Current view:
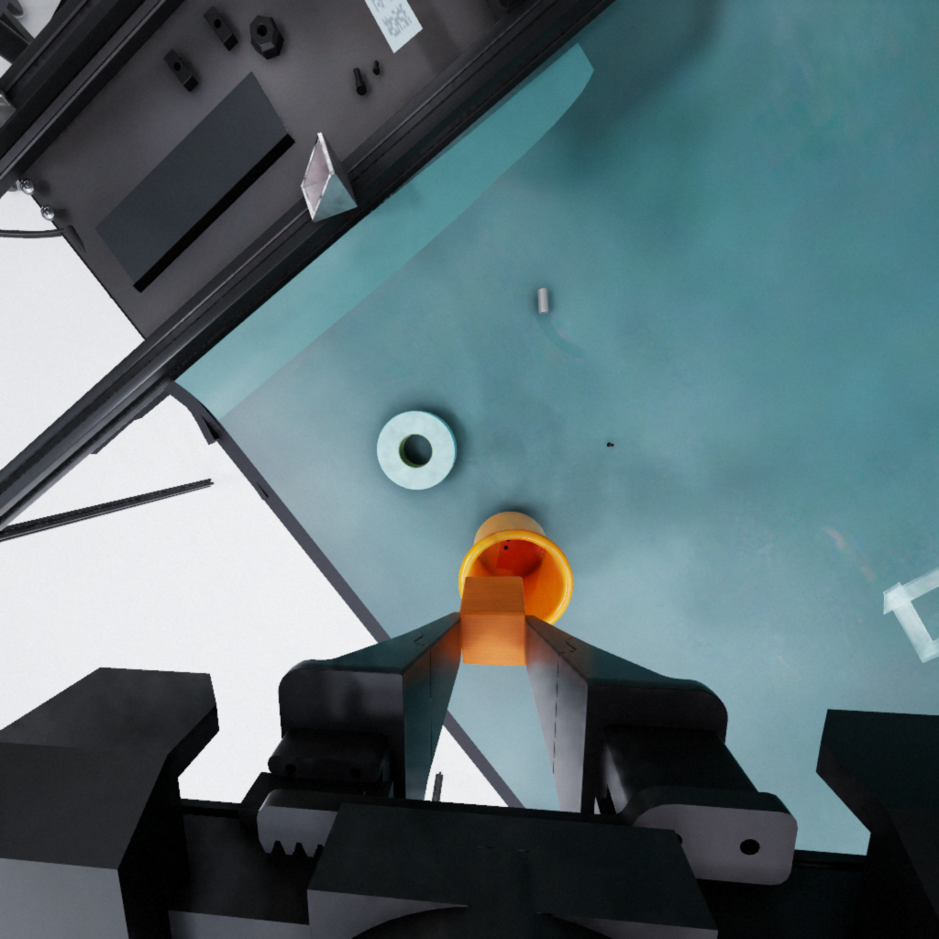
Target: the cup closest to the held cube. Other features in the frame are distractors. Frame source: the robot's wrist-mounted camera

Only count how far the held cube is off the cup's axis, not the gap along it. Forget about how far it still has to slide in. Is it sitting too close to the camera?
Yes
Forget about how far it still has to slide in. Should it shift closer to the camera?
No
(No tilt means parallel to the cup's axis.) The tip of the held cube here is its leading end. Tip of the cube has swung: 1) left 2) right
2
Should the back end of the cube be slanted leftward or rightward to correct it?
It should be slanted rightward.
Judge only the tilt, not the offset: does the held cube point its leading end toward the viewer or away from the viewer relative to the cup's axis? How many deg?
toward, 8.2°
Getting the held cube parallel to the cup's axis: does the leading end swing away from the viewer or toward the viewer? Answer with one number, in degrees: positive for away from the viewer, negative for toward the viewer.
+8.2
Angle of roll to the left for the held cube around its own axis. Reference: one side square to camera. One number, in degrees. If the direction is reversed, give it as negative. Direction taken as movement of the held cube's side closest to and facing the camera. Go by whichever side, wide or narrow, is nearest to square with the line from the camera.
+3.5
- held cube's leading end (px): [494, 599]
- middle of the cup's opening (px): [515, 585]
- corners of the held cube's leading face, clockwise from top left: [465, 575], [522, 575], [522, 622], [468, 621]
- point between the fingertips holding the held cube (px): [496, 622]
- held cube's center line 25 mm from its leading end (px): [493, 640]
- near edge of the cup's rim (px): [512, 538]
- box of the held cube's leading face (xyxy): [465, 575, 522, 622]
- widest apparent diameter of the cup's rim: 98 px
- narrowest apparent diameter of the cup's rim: 91 px
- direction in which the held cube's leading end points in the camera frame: [0.09, -0.30, 0.95]
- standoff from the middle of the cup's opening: 22.8 mm
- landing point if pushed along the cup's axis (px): [494, 577]
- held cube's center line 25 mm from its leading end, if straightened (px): [494, 632]
